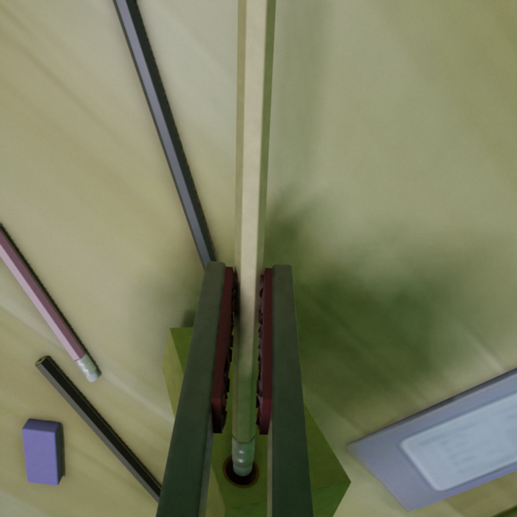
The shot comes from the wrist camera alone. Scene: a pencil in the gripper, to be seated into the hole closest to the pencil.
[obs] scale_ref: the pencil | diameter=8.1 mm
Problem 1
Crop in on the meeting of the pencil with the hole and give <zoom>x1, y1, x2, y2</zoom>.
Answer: <zoom>200, 417, 300, 517</zoom>
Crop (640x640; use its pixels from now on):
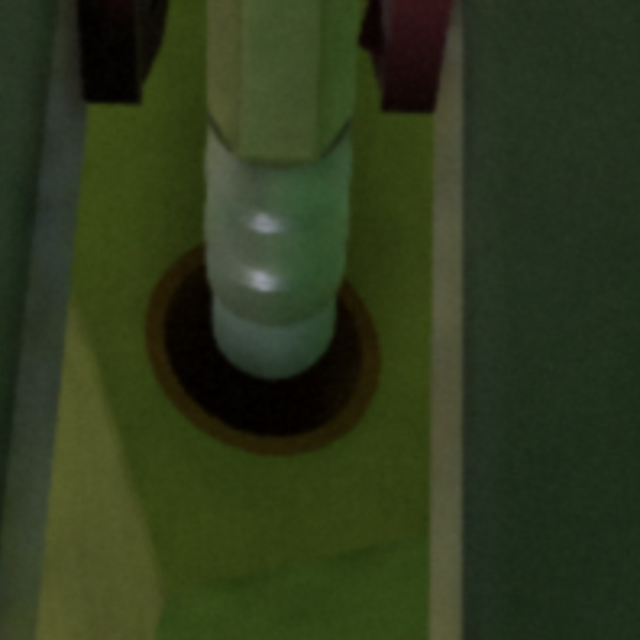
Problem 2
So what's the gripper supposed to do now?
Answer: Tilt the pencil's back end 12° right and 3° farther from the camera, pivoting on its leading end. Then push it straight in.
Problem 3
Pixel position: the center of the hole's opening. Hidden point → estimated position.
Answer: (263, 341)
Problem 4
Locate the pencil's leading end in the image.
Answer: (273, 330)
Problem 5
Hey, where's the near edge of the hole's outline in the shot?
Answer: (233, 428)
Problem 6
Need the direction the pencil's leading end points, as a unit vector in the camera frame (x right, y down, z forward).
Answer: [-0.04, 0.89, 0.45]
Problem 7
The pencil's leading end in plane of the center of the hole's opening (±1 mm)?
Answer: yes
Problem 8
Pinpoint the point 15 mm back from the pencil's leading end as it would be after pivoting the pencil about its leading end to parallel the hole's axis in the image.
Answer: (335, 152)
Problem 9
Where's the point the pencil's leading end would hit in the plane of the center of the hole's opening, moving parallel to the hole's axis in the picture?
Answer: (270, 339)
